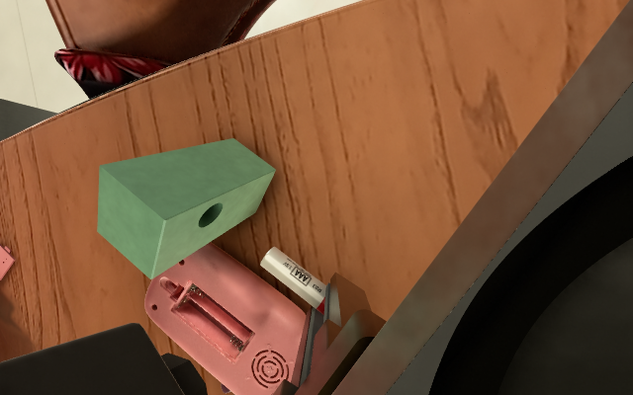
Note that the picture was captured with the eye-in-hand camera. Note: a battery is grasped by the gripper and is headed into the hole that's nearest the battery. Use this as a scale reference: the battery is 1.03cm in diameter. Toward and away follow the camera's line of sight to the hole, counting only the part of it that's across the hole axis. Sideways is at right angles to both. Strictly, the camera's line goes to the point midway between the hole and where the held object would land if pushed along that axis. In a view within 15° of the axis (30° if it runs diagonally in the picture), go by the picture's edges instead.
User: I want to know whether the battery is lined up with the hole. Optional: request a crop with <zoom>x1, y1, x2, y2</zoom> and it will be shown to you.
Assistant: <zoom>140, 130, 360, 350</zoom>
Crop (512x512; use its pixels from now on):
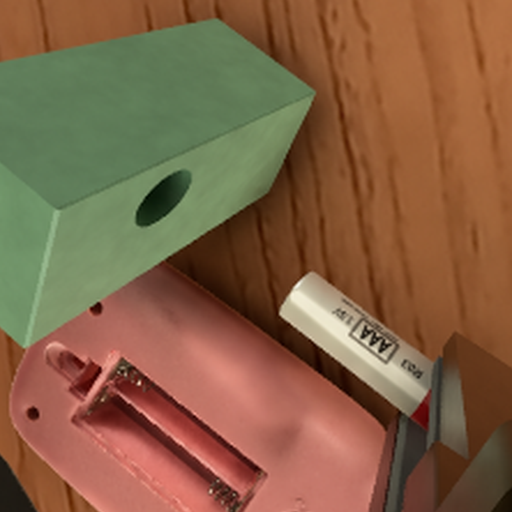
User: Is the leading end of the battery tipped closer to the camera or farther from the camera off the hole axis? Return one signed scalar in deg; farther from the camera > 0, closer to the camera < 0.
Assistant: +3.1
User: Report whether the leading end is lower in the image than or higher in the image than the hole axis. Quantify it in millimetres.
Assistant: higher, 1.9 mm
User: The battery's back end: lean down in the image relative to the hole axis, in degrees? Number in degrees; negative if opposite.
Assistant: -1.2
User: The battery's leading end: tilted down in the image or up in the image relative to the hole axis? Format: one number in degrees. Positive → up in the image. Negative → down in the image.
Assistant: -1.2
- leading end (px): (295, 292)
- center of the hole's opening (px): (164, 198)
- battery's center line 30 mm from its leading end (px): (421, 389)
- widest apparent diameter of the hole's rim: 76 px
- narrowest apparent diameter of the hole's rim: 29 px
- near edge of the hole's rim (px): (152, 188)
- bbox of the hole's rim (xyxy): [135, 169, 192, 227]
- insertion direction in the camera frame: [-0.80, -0.59, 0.14]
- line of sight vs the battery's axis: 78.4°
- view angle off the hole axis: 66.9°
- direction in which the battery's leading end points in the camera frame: [-0.81, -0.56, 0.18]
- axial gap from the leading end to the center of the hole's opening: 33.8 mm
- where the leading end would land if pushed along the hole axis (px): (167, 188)
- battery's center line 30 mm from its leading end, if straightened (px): (418, 391)
